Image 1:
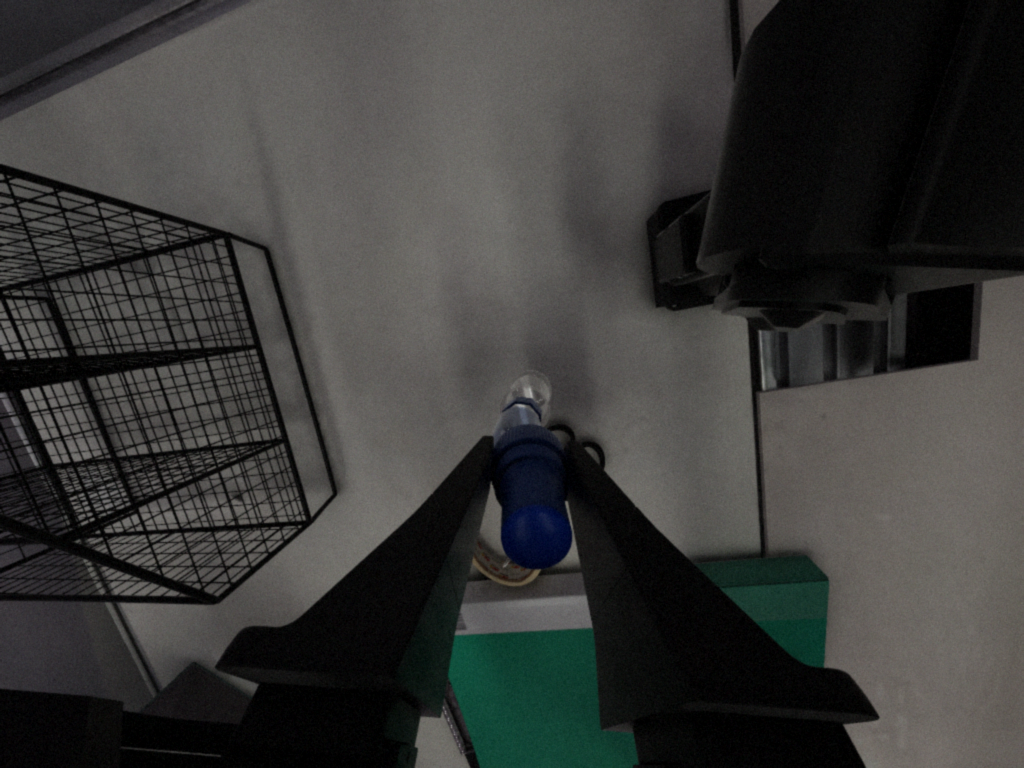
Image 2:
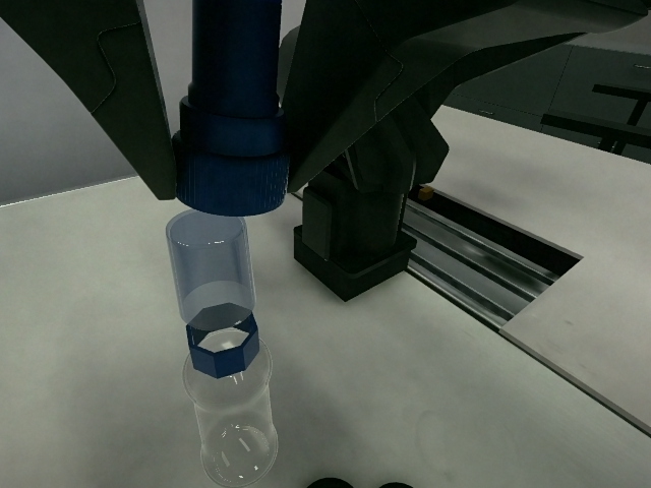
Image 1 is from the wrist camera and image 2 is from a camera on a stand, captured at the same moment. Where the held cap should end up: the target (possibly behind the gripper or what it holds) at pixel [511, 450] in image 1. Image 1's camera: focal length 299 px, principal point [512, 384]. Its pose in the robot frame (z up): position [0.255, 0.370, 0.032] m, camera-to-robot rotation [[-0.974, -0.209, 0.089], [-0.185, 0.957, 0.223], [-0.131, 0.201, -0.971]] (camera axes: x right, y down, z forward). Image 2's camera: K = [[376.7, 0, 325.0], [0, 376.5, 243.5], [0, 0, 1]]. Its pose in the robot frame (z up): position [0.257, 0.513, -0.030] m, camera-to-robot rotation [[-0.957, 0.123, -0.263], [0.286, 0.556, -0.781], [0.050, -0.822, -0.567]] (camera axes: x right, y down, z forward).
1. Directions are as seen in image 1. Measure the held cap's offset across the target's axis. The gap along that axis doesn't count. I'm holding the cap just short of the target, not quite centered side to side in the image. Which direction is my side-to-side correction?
Leftward.

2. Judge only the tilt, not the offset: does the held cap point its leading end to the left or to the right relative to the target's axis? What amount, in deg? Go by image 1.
7° left

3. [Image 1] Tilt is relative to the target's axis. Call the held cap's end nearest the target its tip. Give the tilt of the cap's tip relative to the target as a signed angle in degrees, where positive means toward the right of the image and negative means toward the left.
-7°

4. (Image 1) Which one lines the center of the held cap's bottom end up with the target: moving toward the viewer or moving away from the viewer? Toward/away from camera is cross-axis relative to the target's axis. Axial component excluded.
Away

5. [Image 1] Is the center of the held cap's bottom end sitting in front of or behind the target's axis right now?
In front
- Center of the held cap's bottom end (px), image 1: [528, 457]
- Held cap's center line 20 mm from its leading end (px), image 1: [531, 485]
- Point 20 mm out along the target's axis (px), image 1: [503, 474]
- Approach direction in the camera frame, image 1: [0.13, -0.20, 0.97]
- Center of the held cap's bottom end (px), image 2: [231, 192]
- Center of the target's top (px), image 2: [206, 223]
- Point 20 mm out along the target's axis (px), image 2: [195, 150]
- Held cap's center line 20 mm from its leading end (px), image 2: [234, 113]
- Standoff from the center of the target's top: 0.74 cm
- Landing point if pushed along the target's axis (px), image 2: [233, 216]
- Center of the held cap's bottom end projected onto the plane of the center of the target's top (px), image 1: [529, 450]
